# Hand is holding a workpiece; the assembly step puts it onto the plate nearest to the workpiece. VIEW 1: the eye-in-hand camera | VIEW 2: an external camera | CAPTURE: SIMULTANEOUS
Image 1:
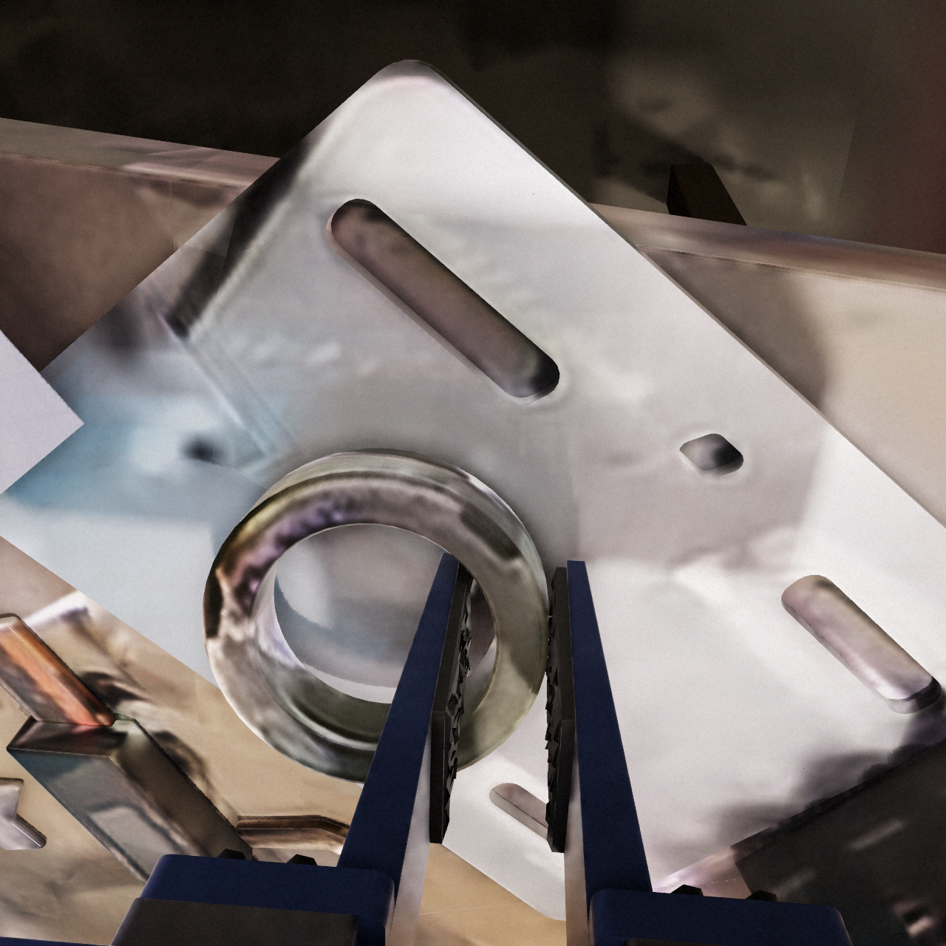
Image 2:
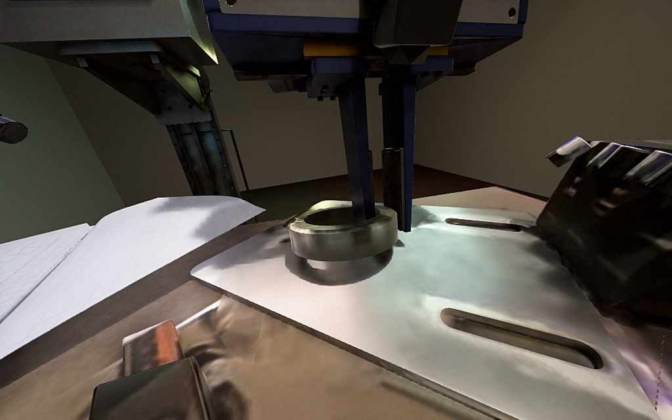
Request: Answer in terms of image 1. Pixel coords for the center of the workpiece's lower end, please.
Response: [385, 604]

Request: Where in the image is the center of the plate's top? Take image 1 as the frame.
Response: [509, 586]

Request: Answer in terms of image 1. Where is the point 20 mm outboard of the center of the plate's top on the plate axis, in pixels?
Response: [500, 648]

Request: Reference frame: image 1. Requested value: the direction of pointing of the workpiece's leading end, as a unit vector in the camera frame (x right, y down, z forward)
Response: [0.07, -0.31, 0.95]

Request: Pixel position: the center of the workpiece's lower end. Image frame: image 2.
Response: [344, 238]

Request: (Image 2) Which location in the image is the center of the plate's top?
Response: [379, 240]

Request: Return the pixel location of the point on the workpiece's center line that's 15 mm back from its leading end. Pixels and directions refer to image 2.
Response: [341, 215]

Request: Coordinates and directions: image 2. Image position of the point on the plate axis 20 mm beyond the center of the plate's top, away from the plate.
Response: [379, 214]

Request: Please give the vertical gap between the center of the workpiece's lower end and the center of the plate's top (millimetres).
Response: 8.7 mm

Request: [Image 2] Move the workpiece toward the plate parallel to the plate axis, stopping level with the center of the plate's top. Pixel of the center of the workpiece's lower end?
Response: [345, 249]

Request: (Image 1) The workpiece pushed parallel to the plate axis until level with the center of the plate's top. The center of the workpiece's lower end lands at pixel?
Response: [393, 579]

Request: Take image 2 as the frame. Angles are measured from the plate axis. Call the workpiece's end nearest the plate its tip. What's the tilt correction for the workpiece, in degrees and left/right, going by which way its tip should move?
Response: 2° left

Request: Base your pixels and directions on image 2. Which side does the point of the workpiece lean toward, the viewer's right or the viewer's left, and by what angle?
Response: The viewer's right, 2°

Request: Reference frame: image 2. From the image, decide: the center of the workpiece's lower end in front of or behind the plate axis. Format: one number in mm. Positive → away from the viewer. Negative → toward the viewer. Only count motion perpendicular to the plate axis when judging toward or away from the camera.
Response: -8.6

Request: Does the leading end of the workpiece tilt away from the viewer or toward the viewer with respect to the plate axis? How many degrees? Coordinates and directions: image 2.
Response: toward, 12°

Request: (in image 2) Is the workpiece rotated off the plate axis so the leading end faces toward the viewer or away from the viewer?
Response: toward
